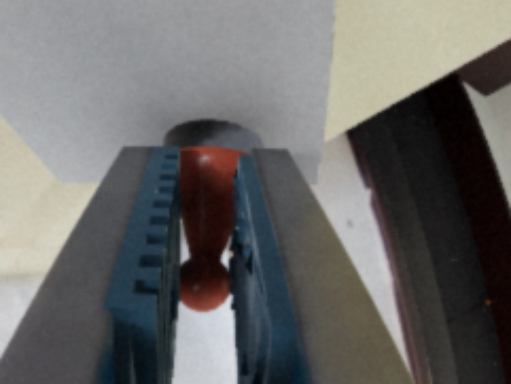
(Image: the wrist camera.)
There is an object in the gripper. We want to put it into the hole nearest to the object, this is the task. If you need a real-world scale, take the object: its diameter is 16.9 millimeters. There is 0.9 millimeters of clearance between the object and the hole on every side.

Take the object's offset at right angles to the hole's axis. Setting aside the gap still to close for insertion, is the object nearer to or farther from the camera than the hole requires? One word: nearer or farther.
nearer

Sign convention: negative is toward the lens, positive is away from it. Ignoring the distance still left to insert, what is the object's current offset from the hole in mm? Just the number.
-2.0

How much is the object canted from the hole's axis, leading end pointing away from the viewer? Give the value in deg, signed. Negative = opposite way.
-13

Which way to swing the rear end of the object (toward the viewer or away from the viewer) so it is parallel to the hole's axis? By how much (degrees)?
Toward, 13°
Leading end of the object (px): (214, 160)
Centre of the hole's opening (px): (213, 148)
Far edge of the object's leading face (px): (212, 172)
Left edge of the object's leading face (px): (166, 156)
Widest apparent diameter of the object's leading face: 96 px
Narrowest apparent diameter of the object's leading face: 27 px
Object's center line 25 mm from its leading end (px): (200, 304)
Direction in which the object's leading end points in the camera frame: [0.10, -0.98, 0.15]
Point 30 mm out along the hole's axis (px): (198, 311)
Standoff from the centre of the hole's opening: 3.7 mm
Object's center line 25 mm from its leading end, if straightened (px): (200, 300)
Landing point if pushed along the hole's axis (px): (215, 142)
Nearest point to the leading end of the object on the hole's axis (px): (212, 165)
